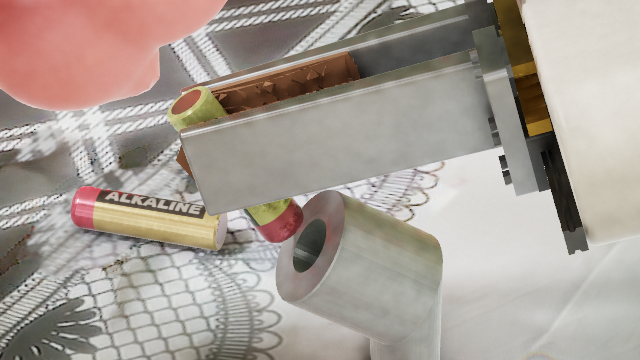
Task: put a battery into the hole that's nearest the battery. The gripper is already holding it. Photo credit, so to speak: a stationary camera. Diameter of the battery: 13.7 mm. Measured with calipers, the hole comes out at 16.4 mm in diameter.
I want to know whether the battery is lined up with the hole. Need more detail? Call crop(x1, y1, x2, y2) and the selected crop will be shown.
crop(250, 170, 350, 270)
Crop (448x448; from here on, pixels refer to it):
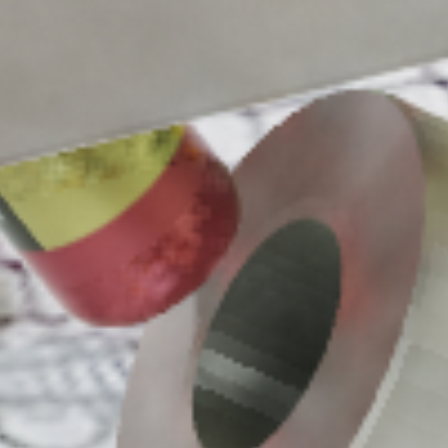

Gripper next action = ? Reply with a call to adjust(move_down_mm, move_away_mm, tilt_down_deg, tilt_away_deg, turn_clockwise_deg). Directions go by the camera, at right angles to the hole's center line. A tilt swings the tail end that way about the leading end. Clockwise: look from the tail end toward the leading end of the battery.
adjust(1.2, -1.9, 24, 4, 0)

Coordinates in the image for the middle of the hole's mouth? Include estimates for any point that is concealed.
[266, 338]

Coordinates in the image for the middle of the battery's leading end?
[174, 276]

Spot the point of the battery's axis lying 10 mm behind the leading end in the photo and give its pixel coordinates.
[85, 164]

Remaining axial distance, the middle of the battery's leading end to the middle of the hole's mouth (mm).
6.7 mm

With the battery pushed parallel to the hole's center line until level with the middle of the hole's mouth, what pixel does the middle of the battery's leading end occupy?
[262, 315]

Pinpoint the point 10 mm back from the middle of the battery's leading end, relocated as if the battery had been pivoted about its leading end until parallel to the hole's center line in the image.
[42, 217]

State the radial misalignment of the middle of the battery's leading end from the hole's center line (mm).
2.2
